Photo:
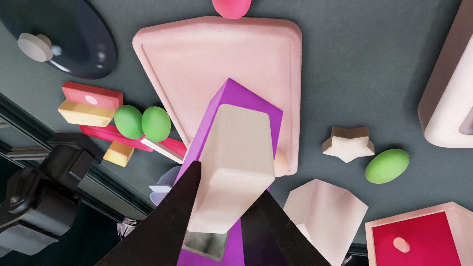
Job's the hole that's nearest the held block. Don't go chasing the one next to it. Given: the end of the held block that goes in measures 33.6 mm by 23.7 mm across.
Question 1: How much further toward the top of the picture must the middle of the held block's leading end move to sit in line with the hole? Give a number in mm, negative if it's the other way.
-11.2
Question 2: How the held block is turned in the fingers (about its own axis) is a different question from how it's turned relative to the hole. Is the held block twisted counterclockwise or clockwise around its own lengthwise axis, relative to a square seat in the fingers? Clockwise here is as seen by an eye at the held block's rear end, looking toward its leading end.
Counterclockwise
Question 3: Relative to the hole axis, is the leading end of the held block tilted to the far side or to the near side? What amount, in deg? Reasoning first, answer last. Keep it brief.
Leading end at (208, 205)
50 mm back along its center line: (232, 164)
If it were straight, that would be at (252, 180)
The difference has a component of 9.4 px to the near side
At about 1.77 px/mm, that's 9.4 / 1.77 = 5.3 mm
Its rear end leans asin(5.3 / 50) = 6° that way, so its leading end points to the far side
Answer: 6° to the far side
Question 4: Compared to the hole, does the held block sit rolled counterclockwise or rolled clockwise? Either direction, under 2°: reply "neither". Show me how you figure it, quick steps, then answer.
Across its leading end, its midline runs from (189, 203) to (226, 207)
Matched to the hole, that would run from (190, 199) to (225, 211)
So it's rolled about 13° counterclockwise
Answer: Counterclockwise
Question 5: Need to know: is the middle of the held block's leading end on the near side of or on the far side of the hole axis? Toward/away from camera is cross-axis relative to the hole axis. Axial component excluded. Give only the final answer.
Near side
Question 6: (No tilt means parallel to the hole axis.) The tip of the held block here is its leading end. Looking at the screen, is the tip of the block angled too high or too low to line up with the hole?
Too low
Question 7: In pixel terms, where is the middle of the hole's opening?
(210, 224)
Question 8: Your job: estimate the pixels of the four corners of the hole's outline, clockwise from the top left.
(202, 191), (233, 206), (220, 259), (183, 244)
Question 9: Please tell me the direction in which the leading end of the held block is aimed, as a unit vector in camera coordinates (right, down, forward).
[-0.31, 0.58, 0.75]
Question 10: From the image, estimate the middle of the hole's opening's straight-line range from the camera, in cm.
18.2 cm
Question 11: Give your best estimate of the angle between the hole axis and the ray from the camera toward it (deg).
26
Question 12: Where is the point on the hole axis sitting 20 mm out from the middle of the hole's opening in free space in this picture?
(224, 218)
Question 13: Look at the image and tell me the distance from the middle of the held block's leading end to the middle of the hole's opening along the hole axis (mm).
19.0
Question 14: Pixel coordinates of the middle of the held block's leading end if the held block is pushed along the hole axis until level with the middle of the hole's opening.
(196, 211)
